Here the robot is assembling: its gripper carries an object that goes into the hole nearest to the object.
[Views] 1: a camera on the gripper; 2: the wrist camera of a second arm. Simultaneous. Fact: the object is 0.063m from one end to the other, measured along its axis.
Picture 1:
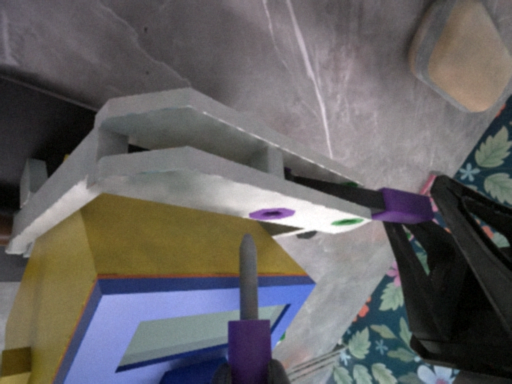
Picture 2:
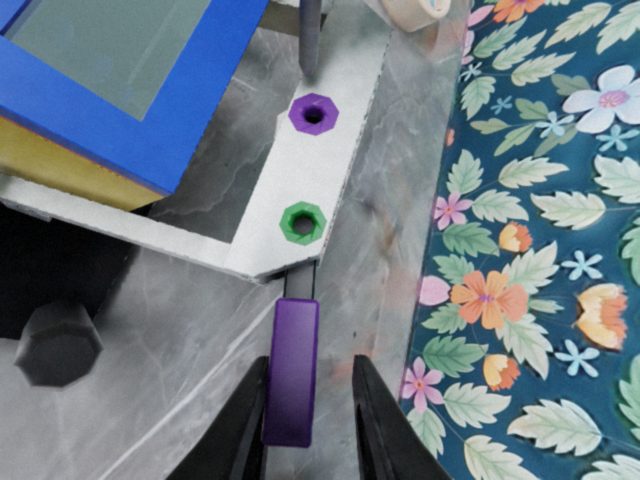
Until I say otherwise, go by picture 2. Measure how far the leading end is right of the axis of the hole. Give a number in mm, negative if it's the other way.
-1.9
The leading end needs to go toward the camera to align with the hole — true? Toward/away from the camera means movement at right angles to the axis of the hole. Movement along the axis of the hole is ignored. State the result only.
Yes
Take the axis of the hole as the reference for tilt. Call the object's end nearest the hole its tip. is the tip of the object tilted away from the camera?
no
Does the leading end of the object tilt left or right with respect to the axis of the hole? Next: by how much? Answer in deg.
4.3° left
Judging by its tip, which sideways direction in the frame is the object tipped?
Left
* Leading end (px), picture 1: [247, 234]
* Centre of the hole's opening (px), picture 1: [271, 214]
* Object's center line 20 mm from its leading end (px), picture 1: [248, 293]
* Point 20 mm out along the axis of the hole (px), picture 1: [276, 269]
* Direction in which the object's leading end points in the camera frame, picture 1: [-0.03, -0.91, 0.41]
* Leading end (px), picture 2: [307, 75]
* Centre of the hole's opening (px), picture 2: [313, 113]
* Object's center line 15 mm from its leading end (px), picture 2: [309, 30]
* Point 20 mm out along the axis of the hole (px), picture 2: [312, 65]
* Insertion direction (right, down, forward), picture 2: [-0.01, 0.29, 0.96]
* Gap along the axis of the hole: 7.3 mm
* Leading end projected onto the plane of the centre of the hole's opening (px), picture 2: [307, 91]
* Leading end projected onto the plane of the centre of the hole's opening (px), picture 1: [246, 214]
